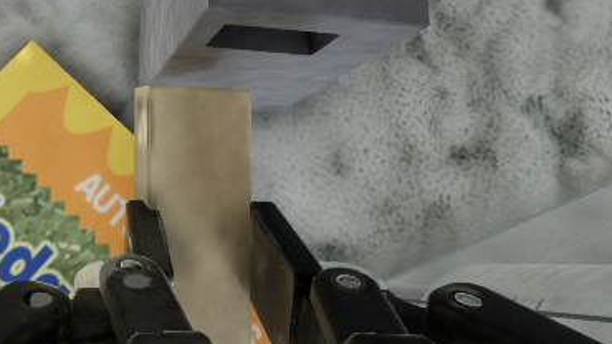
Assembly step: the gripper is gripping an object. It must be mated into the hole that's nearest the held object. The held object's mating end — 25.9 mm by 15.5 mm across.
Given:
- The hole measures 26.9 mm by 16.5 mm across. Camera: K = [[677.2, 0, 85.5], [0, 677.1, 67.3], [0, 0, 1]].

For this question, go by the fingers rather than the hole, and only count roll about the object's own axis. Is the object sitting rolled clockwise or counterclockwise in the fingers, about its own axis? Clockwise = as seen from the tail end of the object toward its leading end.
clockwise

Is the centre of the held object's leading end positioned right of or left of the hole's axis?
left

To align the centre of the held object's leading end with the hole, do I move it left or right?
right

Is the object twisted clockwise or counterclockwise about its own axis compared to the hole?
clockwise

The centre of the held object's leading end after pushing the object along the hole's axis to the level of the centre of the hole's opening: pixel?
(191, 52)

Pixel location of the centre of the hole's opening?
(270, 40)

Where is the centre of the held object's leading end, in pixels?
(190, 88)

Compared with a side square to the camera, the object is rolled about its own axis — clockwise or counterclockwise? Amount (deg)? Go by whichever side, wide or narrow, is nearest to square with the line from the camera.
clockwise, 17°

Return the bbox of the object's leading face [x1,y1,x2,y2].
[133, 86, 251, 89]

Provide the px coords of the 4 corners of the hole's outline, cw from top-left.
(224, 23), (341, 34), (311, 55), (204, 46)

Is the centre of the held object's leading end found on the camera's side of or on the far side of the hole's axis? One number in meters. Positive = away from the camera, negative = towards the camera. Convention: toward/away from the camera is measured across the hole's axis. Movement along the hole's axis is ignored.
0.0084

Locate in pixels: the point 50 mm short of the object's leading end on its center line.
(187, 293)

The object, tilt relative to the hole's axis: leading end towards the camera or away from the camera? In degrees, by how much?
towards, 14°

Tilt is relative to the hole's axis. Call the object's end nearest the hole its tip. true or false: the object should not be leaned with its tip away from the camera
false

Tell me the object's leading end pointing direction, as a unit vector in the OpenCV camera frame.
[0.02, -1.00, 0.05]
